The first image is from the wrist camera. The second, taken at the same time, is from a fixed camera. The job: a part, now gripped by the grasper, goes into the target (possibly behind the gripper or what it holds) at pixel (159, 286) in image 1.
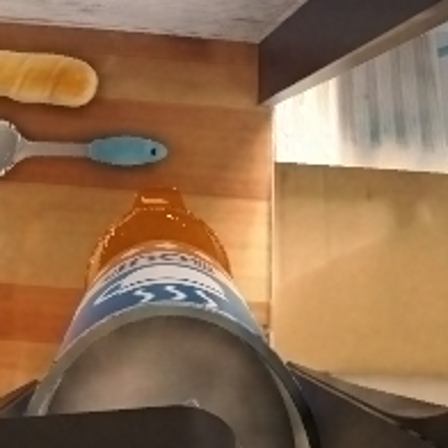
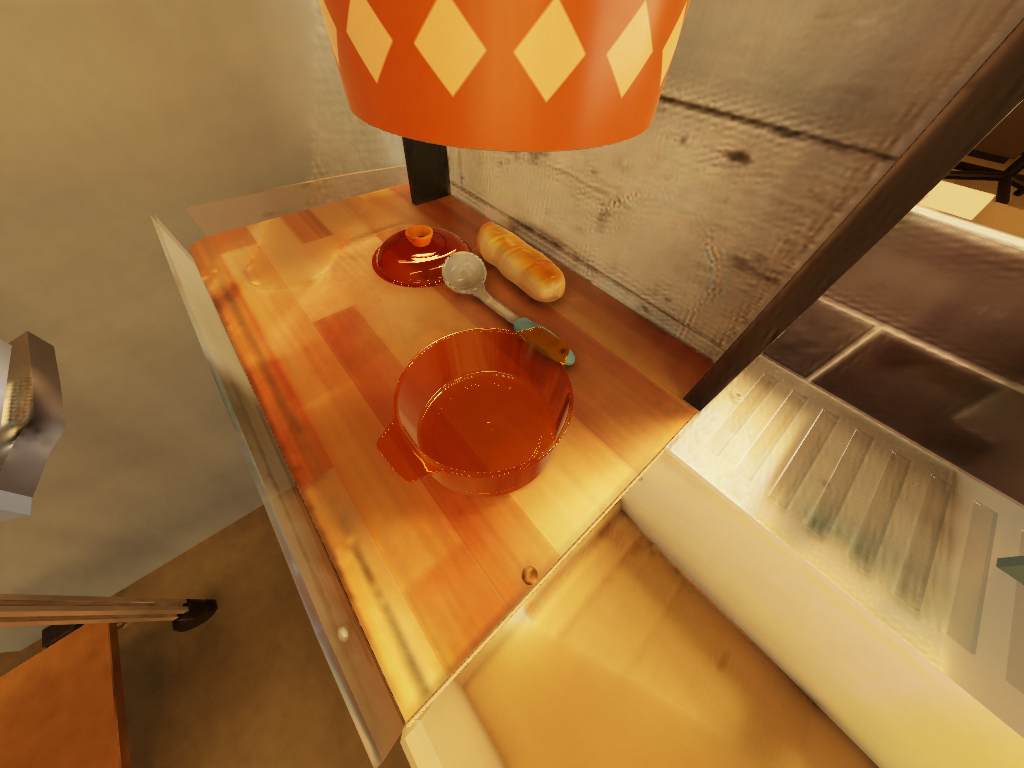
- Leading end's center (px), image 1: [162, 338]
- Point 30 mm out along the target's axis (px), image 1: [159, 304]
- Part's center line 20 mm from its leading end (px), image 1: [163, 362]
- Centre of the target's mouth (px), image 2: [485, 389]
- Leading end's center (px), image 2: [503, 102]
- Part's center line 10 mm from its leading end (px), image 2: [504, 34]
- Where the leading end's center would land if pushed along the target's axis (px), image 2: [500, 376]
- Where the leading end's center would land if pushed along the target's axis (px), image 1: [158, 265]

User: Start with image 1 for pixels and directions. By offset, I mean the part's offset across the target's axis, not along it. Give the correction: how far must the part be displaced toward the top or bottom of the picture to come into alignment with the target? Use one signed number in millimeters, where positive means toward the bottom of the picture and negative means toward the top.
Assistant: +10.6 mm

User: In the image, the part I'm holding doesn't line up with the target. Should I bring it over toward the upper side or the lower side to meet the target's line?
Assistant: lower
